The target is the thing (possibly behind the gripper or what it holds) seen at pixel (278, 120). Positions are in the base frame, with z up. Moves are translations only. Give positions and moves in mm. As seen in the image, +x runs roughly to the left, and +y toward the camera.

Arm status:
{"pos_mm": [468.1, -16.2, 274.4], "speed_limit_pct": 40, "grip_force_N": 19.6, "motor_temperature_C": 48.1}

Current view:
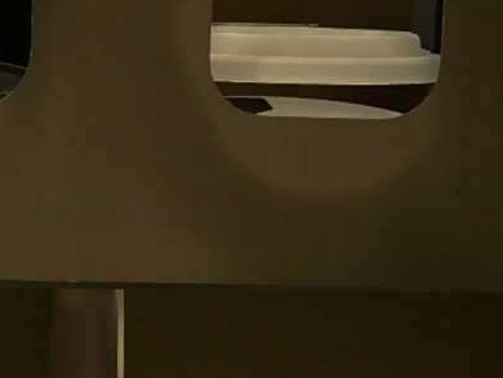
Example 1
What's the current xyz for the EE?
[468.1, -16.2, 274.4]
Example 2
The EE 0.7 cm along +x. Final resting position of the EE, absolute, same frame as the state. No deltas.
[475.1, -16.2, 274.4]
